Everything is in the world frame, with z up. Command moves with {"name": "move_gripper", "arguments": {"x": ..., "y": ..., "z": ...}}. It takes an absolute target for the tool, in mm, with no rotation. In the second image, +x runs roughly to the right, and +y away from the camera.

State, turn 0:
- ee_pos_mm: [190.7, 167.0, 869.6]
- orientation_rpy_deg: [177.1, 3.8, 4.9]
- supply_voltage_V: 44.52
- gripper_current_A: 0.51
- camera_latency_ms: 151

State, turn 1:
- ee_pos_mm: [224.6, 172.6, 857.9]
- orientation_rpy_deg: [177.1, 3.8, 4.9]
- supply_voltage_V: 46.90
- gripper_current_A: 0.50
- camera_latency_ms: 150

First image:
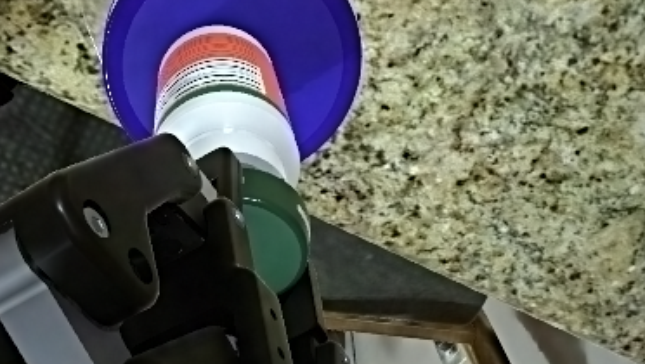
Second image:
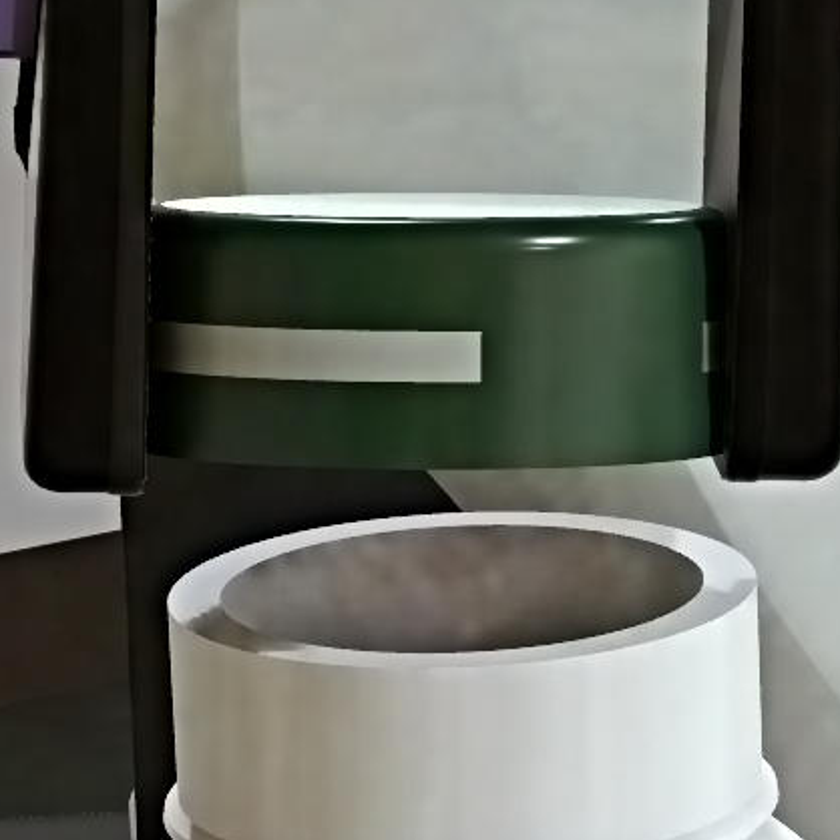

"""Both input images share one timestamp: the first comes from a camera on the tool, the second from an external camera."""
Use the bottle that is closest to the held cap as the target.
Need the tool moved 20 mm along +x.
{"name": "move_gripper", "arguments": {"x": 244.6, "y": 172.6, "z": 857.9}}
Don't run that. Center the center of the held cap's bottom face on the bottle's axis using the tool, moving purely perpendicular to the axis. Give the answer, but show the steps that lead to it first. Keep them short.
Now at [224.6, 172.6, 857.9]
Move by [1.5, 3.5, 0.0]
x: 224.6 + 1.5 = 226.1
y: 172.6 + 3.5 = 176.1
z: 857.9 + 0.0 = 857.9
So: {"name": "move_gripper", "arguments": {"x": 226.1, "y": 176.1, "z": 857.9}}
